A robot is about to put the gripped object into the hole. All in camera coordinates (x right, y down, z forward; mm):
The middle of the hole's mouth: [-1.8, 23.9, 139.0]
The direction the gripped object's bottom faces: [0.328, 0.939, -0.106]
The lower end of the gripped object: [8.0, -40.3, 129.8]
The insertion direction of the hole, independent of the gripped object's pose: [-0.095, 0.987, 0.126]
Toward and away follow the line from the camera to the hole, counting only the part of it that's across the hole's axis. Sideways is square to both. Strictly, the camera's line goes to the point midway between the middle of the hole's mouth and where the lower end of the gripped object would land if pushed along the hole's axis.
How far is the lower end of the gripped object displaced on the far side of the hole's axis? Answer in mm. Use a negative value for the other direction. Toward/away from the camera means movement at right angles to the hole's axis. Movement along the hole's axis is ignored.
-0.9
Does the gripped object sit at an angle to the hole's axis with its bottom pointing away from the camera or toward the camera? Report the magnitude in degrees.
13.5° toward
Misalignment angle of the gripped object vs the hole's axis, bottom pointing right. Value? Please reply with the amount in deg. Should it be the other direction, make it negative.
24.8
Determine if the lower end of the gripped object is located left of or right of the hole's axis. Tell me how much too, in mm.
3.6 mm right
